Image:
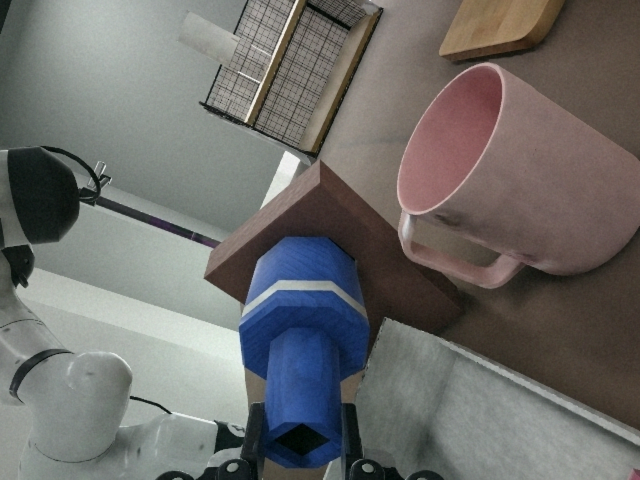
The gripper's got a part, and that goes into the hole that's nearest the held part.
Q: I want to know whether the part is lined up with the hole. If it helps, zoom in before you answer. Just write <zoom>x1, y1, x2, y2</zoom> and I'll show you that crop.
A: <zoom>120, 100, 460, 440</zoom>
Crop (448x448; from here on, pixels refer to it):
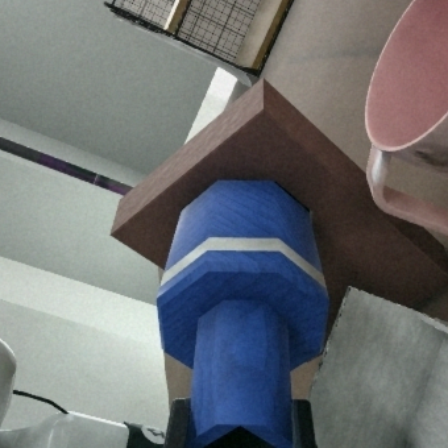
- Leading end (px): [245, 231]
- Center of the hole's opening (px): [246, 231]
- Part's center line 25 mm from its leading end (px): [244, 267]
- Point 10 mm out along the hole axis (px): [246, 246]
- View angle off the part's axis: 39°
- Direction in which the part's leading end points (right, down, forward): [-0.01, -0.56, 0.83]
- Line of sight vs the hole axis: 43°
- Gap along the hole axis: 3.4 mm
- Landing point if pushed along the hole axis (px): [245, 226]
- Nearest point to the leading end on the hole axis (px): [246, 236]
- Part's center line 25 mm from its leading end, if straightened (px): [244, 270]
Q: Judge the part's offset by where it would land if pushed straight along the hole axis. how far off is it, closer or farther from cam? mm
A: closer, 3.3 mm
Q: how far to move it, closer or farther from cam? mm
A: farther, 3.3 mm
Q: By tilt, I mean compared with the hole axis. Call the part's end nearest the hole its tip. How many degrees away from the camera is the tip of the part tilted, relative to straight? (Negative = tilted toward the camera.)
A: 5°
